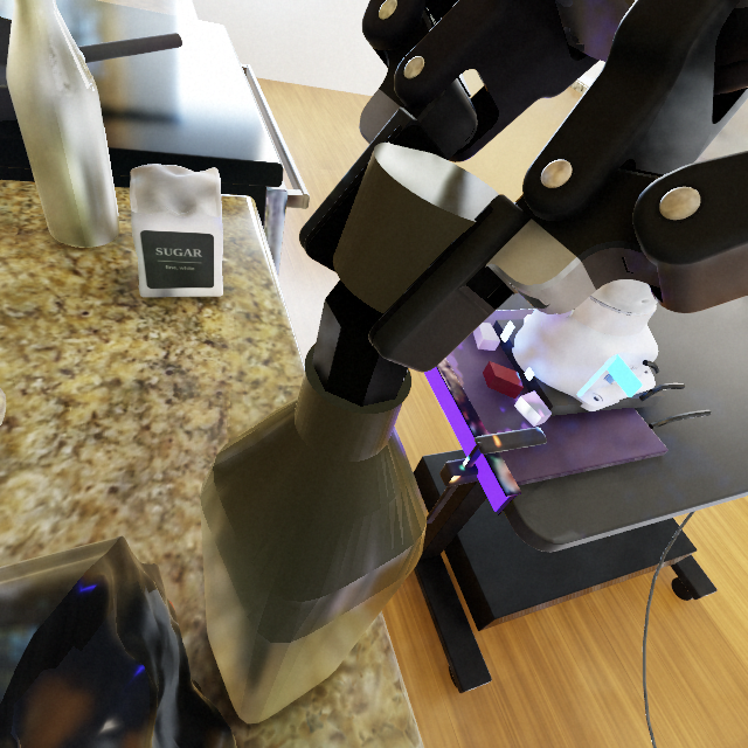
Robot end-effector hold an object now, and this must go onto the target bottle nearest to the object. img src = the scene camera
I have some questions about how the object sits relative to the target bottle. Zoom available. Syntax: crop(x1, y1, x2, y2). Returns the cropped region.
crop(230, 150, 530, 450)
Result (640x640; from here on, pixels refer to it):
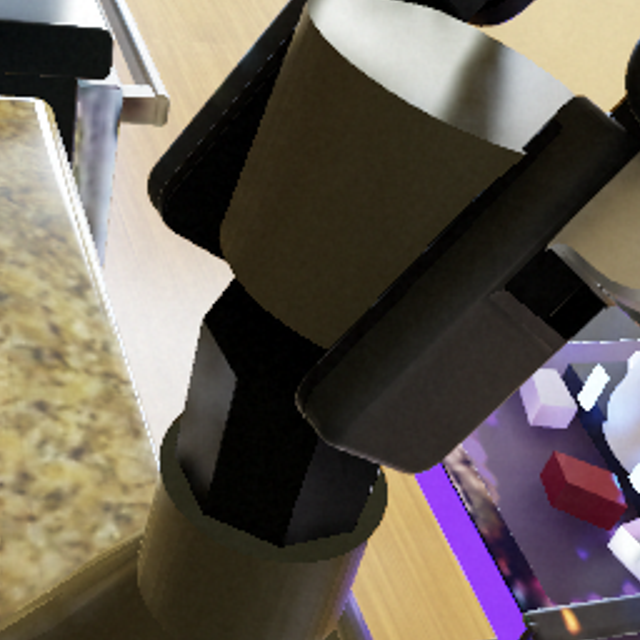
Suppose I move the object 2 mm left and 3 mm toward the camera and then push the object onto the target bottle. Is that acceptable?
No. Tilt the object's tail end 7 degrees left and 5 degrees toward the camera, pivoting on its lower end. Then make that move, and guide it straight on.
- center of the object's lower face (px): (354, 282)
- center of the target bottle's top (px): (318, 336)
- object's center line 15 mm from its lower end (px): (413, 164)
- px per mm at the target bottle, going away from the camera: 5.3
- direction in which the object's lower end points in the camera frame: [-0.37, 0.69, 0.63]
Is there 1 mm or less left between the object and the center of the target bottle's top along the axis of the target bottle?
no
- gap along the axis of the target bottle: 7 mm
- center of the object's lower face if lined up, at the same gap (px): (332, 290)
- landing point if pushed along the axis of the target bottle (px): (339, 328)
